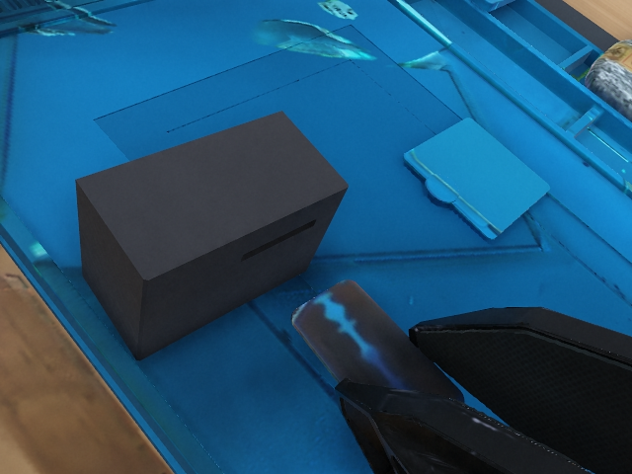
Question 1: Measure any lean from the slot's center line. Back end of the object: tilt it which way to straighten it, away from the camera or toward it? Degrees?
Away from the camera, 3°
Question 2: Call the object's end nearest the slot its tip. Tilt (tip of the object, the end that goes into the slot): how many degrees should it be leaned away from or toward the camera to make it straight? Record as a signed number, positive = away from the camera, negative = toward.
-3°
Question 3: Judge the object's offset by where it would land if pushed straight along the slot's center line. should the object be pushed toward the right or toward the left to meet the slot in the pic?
toward the right
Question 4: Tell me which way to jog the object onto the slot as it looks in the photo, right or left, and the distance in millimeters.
Right, 1.0 millimeters
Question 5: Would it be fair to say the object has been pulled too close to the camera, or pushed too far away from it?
pulled
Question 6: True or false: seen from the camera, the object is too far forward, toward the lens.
True
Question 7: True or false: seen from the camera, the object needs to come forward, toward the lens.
False
